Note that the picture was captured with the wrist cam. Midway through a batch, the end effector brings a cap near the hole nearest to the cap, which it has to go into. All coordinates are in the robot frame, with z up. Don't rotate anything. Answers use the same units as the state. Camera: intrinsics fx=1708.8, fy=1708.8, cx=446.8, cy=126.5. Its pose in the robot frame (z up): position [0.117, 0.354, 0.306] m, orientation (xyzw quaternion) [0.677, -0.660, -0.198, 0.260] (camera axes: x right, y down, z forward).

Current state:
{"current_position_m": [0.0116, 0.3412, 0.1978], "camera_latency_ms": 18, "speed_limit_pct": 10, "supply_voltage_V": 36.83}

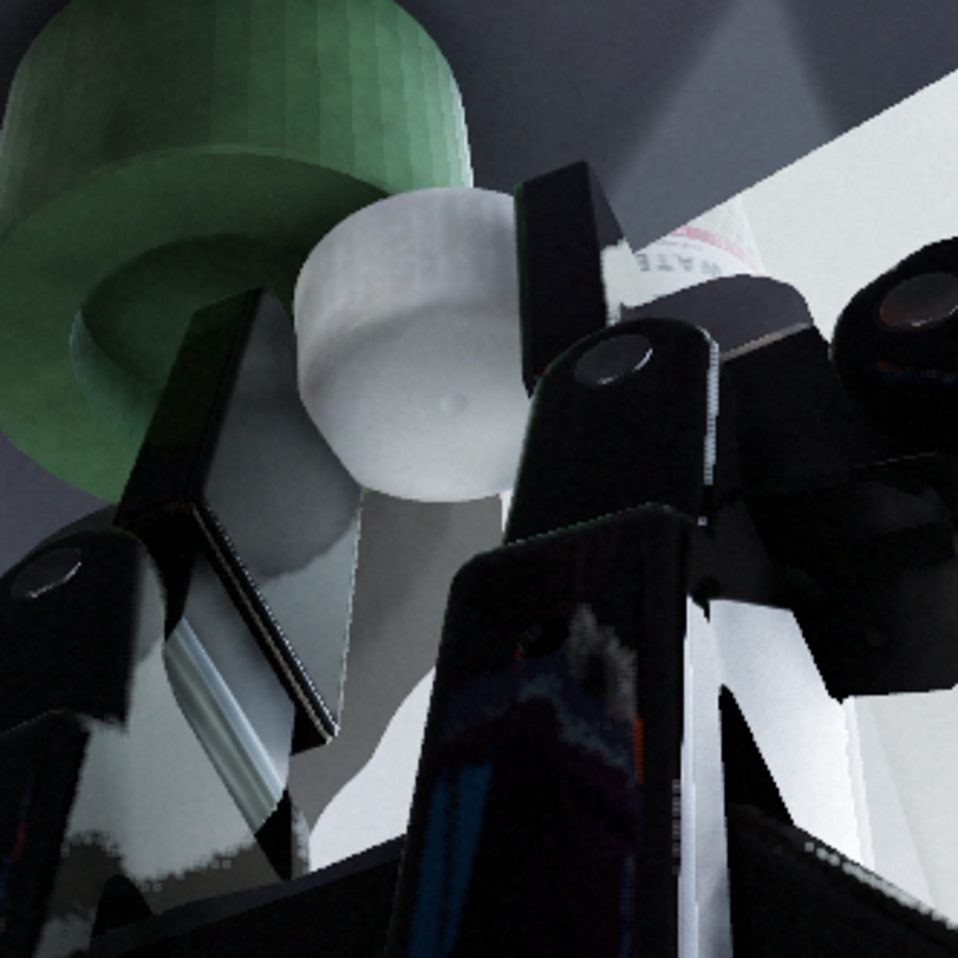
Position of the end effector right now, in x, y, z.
[0.0116, 0.3412, 0.1978]
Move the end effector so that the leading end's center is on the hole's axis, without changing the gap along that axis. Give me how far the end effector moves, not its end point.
[-0.0082, 0.0196, 0.0000]
